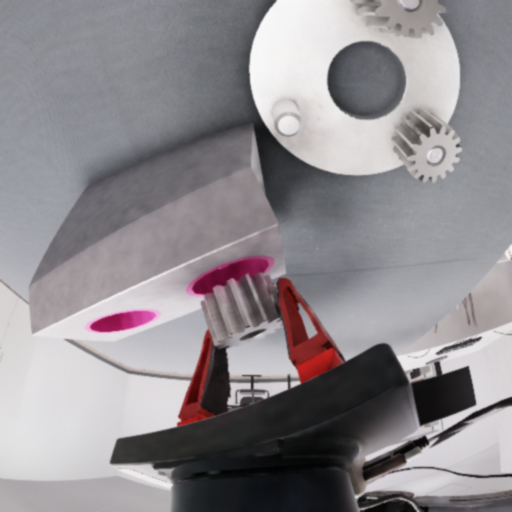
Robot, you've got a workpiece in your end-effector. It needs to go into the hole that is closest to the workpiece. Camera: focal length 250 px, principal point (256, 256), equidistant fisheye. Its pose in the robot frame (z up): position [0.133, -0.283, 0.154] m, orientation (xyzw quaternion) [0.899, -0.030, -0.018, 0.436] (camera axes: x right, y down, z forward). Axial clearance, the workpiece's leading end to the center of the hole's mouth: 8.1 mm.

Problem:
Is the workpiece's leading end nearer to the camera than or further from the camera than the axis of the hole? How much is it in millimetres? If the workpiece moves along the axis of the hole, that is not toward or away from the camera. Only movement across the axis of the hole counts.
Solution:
3.0 mm further
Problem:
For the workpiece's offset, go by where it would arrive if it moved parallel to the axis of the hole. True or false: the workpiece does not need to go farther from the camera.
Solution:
True
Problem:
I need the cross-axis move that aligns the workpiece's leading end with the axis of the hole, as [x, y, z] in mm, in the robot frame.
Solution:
[0.0, 2.8, 0.9]
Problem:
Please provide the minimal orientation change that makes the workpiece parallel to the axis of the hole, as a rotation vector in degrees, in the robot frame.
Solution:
[8, 0, -3]
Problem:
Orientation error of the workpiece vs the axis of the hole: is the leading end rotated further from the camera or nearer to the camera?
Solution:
Further
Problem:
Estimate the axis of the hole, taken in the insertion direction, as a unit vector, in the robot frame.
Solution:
[-0.35, 0.30, -0.89]
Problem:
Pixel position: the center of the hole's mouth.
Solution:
(231, 278)
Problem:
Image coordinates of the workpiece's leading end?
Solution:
(236, 292)
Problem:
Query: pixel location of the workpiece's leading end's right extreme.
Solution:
(271, 279)
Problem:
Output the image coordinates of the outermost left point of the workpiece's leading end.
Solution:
(201, 305)
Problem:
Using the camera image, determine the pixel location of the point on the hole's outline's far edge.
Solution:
(234, 288)
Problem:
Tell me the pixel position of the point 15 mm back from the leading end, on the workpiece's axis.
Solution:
(246, 316)
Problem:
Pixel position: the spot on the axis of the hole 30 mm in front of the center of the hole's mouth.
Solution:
(250, 329)
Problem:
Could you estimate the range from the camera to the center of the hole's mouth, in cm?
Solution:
14.0 cm
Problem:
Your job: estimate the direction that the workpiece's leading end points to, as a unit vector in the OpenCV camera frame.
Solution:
[-0.36, -0.81, 0.46]
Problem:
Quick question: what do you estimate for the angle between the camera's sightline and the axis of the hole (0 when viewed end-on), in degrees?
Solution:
73
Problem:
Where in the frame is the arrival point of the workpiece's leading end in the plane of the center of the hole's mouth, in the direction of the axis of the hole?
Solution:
(231, 279)
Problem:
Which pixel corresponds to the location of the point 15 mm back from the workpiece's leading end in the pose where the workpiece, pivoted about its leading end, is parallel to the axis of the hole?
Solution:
(246, 317)
